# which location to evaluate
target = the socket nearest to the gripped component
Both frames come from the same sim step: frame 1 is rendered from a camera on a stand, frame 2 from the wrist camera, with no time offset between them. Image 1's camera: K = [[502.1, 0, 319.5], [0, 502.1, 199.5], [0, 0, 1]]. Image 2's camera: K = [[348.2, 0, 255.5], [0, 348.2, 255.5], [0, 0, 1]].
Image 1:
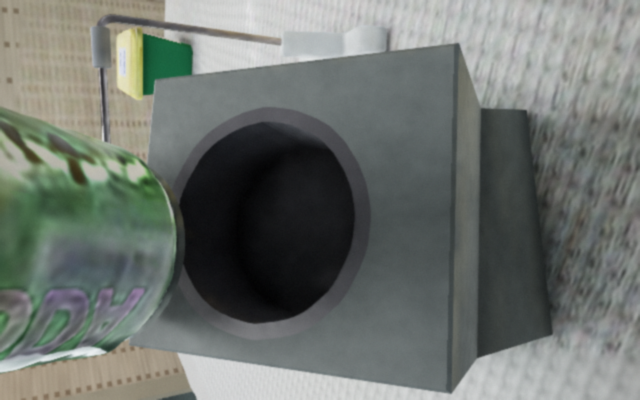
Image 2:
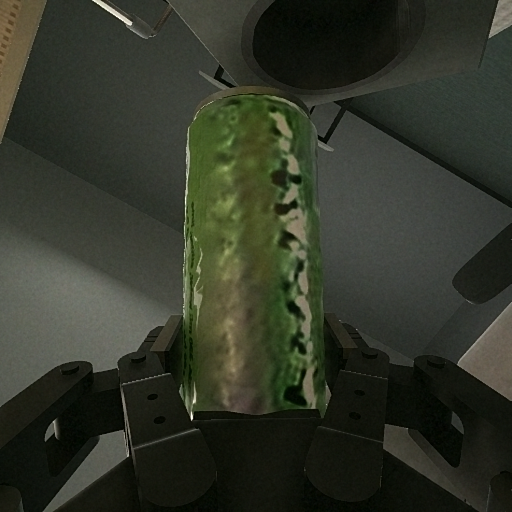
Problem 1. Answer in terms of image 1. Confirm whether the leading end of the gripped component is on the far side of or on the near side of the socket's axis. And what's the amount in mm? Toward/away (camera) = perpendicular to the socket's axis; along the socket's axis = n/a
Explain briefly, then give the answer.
Image 1: leading end at (109, 248), socket at (258, 220)
Image 2: leading end at (252, 121), socket at (328, 44)
Let g be the gap along the axis, d the offset away from image 1's camera, and s the offset downward in image 1
s ≈ 12.9 mm
In image 1 it looks 39.4 mm out along the axis: 0.51 g + 0.86 d - 0.07 s = 39.4
In image 2 it looks 25.5 mm out along the axis: 0.79 g + 0.09 d + 0.6 s = 25.5
Solving: g = 18.4 mm, d = 36.0 mm
So: Far side, 36.0 mm
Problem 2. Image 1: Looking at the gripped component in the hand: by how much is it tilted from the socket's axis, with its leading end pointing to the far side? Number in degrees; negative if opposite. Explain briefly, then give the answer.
If it were straight, the gripped component would be seen about 46° from end-on
It's seen about 45° from end-on
Its back end leans 46 - 45 = 1° to the near side, so its leading end points to the far side
So: 1
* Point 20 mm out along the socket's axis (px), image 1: (218, 212)
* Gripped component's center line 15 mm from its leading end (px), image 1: (65, 245)
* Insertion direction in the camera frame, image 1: [0.39, 0.14, 0.91]
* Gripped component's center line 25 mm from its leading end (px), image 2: (252, 175)
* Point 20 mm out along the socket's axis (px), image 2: (329, 93)
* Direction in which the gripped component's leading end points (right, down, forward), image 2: [-0.01, -0.99, 0.14]
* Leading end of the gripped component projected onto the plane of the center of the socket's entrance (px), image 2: (252, 84)
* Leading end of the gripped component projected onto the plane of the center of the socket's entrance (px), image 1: (154, 251)
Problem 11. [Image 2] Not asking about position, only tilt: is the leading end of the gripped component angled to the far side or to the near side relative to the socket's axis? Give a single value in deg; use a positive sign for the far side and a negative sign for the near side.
1
